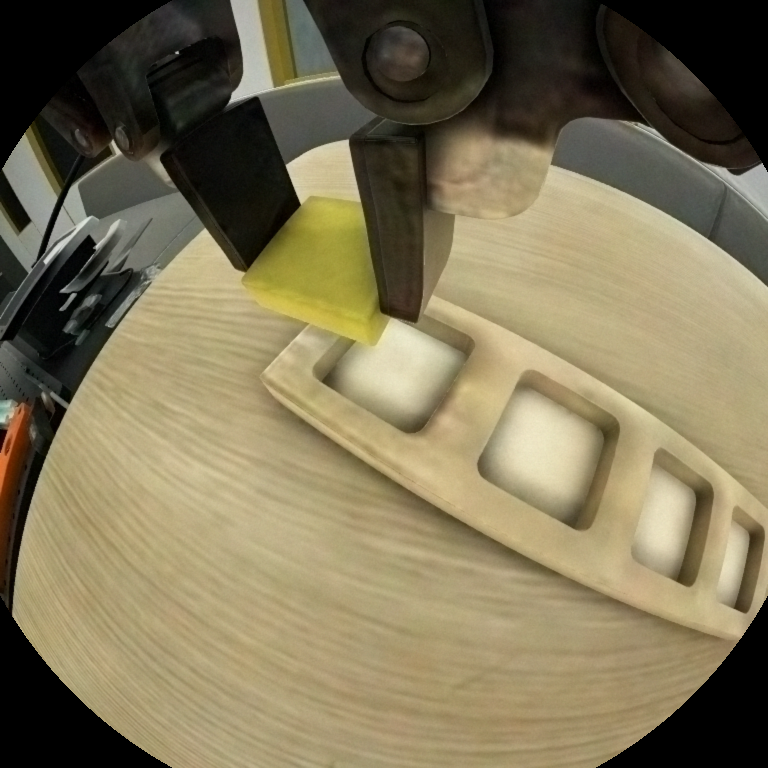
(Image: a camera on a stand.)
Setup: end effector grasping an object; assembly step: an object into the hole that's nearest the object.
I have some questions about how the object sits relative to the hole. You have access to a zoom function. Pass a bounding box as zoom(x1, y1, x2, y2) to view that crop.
zoom(190, 210, 590, 610)
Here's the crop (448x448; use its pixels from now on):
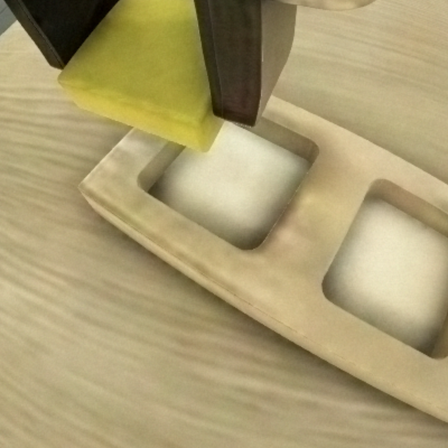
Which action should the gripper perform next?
Swing the object's back end 5 degrees right and 11 degrees farther from the camera, pivoting on its lower end. Twist it 8 degrees clockwise, as seen from its back end. Shift the object 11 mm right and 8 mm closer to the camera. Then guide it straight in.
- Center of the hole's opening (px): (230, 162)
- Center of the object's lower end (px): (171, 72)
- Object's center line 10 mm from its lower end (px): (159, 39)
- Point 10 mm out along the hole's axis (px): (229, 136)
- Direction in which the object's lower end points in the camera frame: [0.11, 0.32, 0.94]
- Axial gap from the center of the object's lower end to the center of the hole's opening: 24 mm
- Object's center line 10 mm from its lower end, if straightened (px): (163, 33)
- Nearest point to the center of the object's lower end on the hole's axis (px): (227, 91)
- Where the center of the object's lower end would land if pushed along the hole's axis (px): (185, 142)
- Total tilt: 12 degrees
